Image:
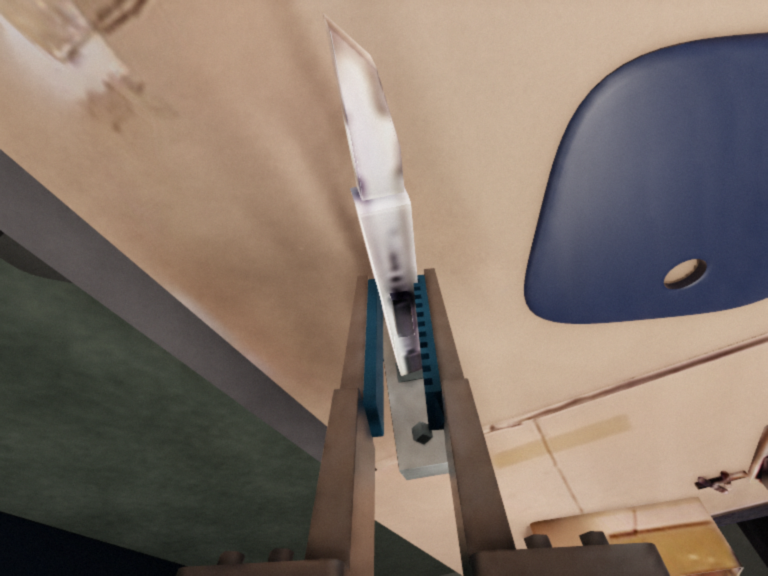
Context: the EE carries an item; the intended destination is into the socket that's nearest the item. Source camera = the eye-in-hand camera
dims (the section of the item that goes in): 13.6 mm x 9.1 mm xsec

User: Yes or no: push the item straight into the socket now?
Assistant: No. Turn the item 9 degrees clockwise, as seen from its back end. Then push it straight in.
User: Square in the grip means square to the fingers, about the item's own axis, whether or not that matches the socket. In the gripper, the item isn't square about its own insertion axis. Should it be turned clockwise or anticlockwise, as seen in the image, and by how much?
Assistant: clockwise, 13°
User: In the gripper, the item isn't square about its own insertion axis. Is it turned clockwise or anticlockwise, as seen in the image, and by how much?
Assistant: anticlockwise, 13°
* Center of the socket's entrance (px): (410,370)
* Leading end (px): (411,365)
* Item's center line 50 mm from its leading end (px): (404,323)
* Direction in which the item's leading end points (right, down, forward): [0.11, 0.50, 0.86]
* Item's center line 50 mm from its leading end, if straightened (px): (402,322)
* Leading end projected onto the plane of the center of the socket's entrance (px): (412,369)
